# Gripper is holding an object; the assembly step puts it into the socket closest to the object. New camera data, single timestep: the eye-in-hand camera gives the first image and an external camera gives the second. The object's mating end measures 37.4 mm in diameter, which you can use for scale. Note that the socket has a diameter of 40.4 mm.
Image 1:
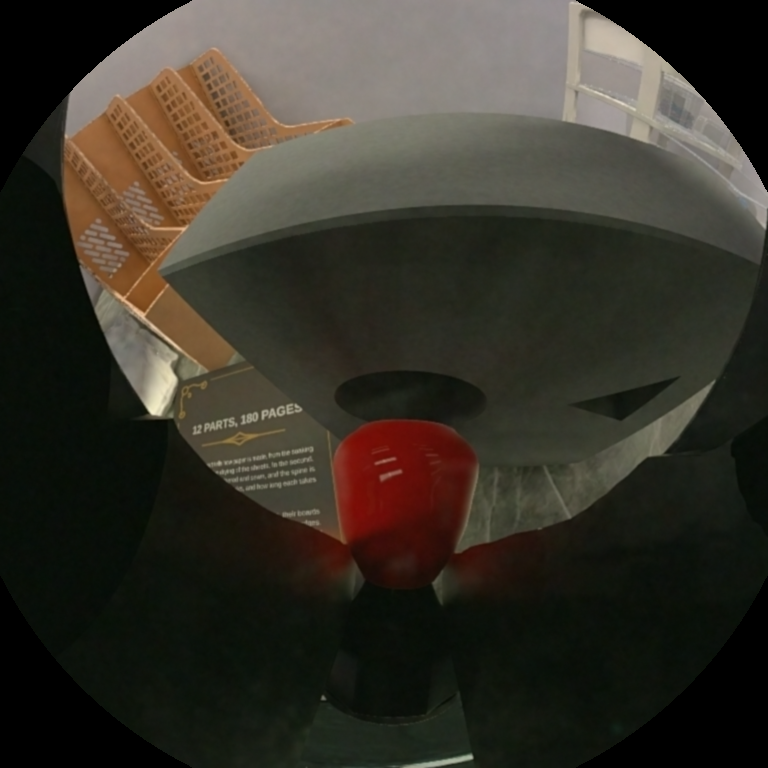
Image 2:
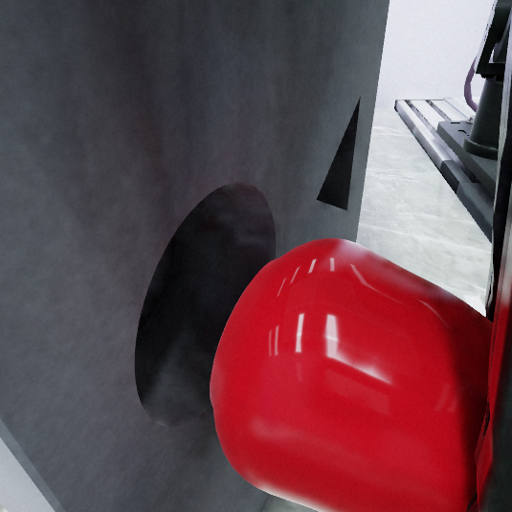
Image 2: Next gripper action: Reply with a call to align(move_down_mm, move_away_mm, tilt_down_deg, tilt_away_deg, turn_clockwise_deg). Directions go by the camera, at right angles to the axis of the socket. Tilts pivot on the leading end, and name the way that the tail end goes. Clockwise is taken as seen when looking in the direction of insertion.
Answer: align(-2.5, -1.6, -4, -4, 0)

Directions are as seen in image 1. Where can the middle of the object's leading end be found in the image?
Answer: [407, 425]

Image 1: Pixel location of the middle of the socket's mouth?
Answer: [410, 406]

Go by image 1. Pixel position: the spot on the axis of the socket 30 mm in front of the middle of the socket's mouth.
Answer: [403, 522]

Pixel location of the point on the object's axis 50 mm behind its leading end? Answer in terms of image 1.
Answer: [396, 606]

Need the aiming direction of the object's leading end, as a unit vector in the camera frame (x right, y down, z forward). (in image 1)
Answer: [0.06, -0.94, 0.33]

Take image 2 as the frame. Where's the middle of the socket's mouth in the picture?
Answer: [222, 305]

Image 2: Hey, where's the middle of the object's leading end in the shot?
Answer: [244, 329]

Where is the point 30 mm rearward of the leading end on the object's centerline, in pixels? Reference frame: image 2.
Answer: [440, 419]

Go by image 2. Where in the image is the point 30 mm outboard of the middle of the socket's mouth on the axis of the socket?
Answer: [416, 373]

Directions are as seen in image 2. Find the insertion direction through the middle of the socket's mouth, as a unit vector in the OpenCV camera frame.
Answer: [-0.86, -0.25, 0.44]

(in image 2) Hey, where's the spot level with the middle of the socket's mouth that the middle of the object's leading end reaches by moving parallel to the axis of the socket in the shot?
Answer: [221, 320]

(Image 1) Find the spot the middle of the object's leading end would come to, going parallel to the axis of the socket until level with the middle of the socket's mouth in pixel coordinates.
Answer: [408, 409]

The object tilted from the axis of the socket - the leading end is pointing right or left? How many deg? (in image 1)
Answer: left, 1°
